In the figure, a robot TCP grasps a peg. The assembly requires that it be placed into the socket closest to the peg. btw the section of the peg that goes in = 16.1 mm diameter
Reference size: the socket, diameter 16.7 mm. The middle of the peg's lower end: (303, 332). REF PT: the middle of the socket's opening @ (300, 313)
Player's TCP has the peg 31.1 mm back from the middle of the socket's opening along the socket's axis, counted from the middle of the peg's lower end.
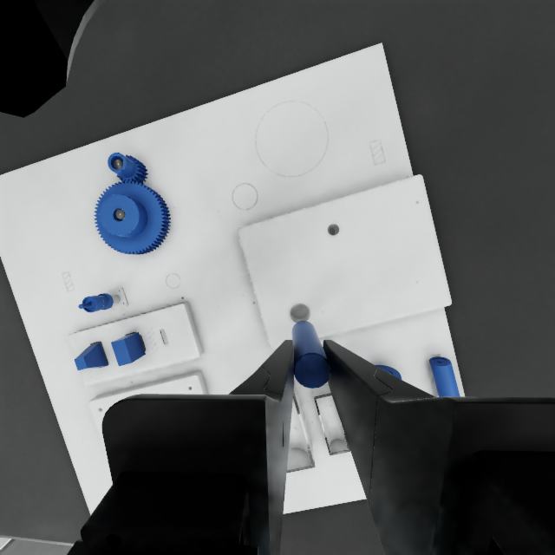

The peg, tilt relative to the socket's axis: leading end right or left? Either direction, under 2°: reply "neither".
neither
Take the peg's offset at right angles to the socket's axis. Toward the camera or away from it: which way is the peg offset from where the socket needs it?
Away
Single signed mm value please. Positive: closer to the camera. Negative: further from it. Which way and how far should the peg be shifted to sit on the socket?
5
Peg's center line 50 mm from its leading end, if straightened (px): (312, 371)
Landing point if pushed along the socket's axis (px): (300, 319)
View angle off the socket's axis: 14°
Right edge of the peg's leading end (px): (315, 329)
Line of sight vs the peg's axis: 19°
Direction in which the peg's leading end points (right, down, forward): [0.05, -0.06, 1.00]
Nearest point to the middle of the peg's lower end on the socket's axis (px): (302, 325)
